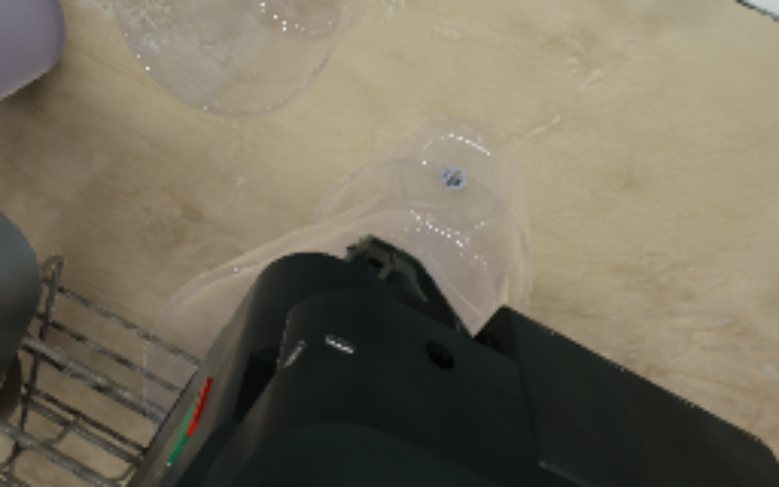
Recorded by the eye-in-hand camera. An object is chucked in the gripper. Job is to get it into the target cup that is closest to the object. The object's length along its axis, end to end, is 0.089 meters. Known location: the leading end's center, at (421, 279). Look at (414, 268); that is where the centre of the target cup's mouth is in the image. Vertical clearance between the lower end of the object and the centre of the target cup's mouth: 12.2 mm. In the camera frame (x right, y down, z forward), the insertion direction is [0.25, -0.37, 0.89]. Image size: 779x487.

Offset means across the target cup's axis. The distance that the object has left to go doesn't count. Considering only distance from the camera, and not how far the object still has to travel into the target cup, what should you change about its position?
Move it farther from the camera
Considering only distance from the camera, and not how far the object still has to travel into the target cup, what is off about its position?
It is too close to the camera
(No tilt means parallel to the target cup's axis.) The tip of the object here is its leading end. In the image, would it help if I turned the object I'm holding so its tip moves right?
No
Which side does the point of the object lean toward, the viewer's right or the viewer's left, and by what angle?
The viewer's right, 9°
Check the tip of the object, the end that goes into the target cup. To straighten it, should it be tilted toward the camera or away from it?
Toward the camera
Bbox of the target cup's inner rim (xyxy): [311, 167, 524, 358]
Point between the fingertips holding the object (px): (377, 270)
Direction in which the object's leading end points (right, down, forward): [0.38, -0.26, 0.89]
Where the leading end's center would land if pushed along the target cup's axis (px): (428, 262)
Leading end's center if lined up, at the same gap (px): (407, 285)
